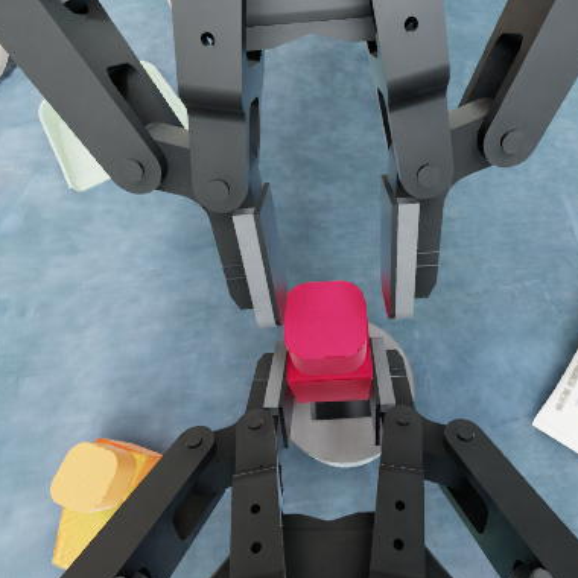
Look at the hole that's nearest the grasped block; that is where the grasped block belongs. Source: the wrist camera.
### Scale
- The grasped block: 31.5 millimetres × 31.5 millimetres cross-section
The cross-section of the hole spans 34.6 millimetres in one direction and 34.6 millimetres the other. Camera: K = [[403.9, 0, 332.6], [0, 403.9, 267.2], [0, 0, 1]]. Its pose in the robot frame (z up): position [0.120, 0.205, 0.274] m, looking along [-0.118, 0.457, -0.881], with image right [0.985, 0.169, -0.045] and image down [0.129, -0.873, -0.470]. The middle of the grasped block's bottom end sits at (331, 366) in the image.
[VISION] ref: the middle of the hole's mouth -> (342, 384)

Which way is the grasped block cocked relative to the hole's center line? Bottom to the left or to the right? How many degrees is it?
1 degree left
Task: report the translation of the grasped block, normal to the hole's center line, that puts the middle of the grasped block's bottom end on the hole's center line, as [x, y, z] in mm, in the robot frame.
[4.4, -0.4, 0.0]
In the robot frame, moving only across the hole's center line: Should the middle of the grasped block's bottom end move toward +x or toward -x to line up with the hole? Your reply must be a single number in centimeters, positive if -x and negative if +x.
-0.44
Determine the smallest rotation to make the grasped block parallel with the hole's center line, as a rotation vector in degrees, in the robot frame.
[2, 0, 0]
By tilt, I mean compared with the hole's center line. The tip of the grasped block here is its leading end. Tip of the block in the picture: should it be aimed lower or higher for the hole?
higher
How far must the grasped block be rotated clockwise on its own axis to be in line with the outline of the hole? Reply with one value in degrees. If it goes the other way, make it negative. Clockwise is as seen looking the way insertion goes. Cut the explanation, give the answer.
0
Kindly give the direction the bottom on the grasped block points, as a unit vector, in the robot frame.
[0.00, -0.03, -1.00]
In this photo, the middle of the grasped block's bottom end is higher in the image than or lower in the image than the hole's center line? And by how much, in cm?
0.12 cm higher
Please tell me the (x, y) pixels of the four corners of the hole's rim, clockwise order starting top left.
(309, 354), (372, 350), (378, 416), (311, 420)
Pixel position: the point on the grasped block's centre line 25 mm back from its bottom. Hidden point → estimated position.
(329, 348)
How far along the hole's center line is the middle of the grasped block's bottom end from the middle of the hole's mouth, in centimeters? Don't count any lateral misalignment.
Hard to tell from nearly end-on: probably 2.30 to 4.60 cm. A look from the side would help.
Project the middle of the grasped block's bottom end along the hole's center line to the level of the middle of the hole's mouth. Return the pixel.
(334, 381)
